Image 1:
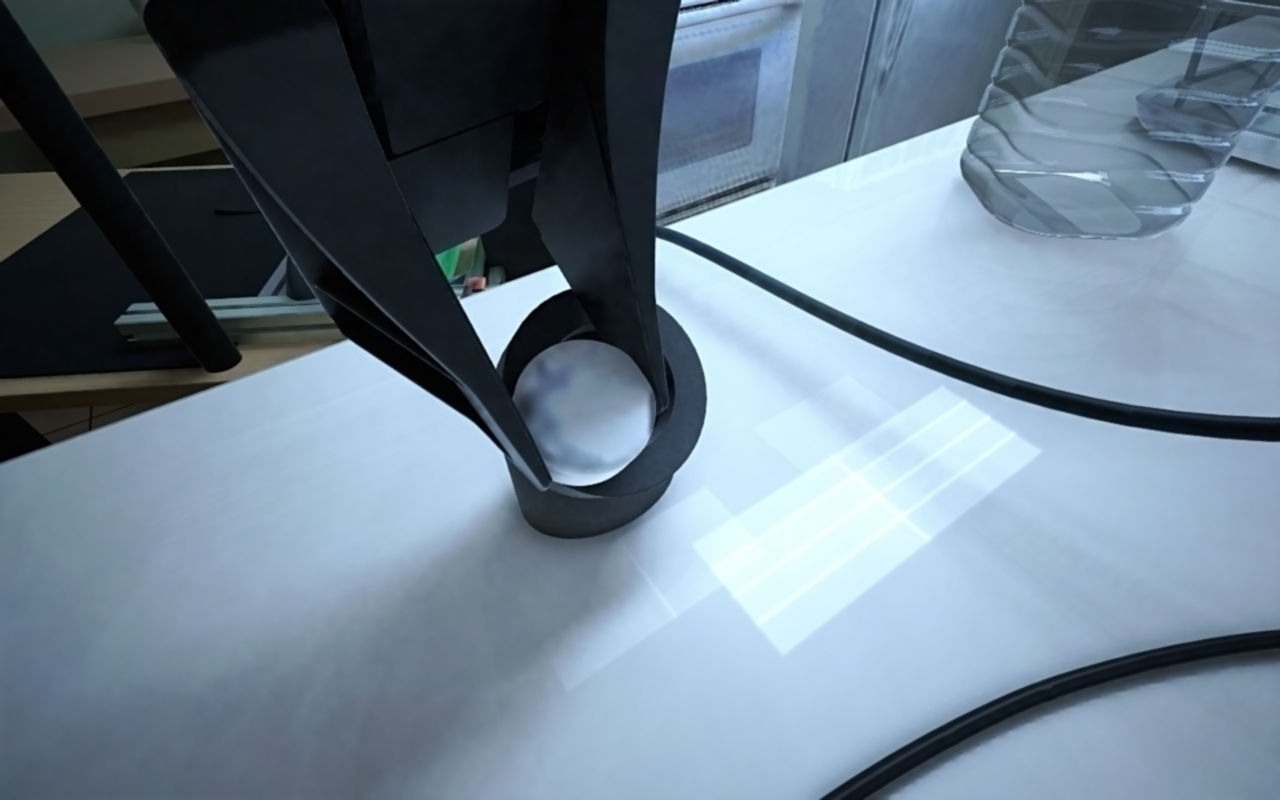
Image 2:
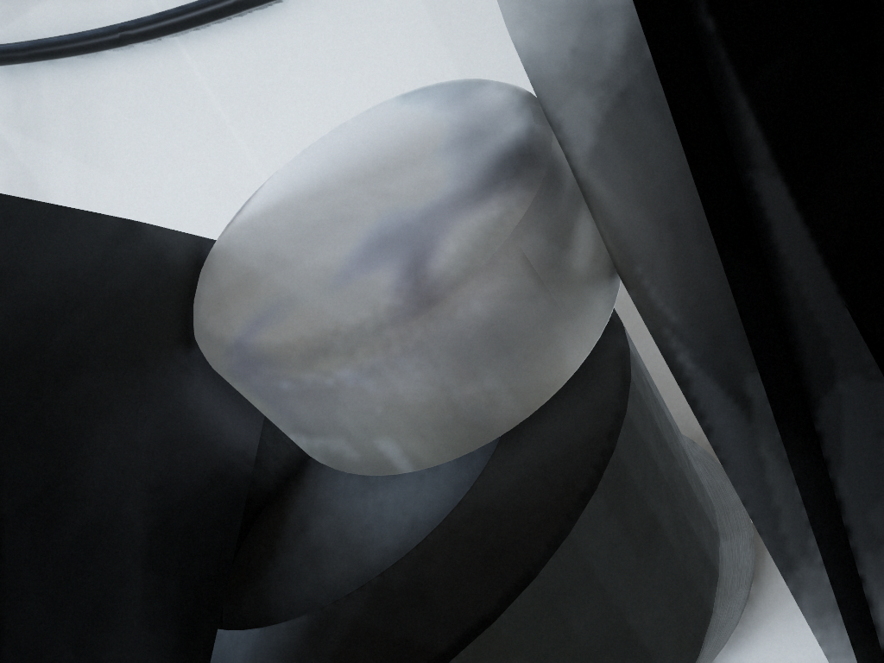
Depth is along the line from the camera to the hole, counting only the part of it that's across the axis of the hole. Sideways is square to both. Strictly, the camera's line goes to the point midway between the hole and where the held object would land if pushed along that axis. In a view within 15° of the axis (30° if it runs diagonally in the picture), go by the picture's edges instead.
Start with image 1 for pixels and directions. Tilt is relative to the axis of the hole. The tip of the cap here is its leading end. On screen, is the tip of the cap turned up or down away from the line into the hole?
down
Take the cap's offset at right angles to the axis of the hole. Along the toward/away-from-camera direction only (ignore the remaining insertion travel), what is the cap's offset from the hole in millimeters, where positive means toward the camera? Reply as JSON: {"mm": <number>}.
{"mm": 19.4}
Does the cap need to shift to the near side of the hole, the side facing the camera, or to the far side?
far
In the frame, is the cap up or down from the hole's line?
It's down from the line in the frame.
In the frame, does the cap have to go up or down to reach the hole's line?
It has to go up in the frame.
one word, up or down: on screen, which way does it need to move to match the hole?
up
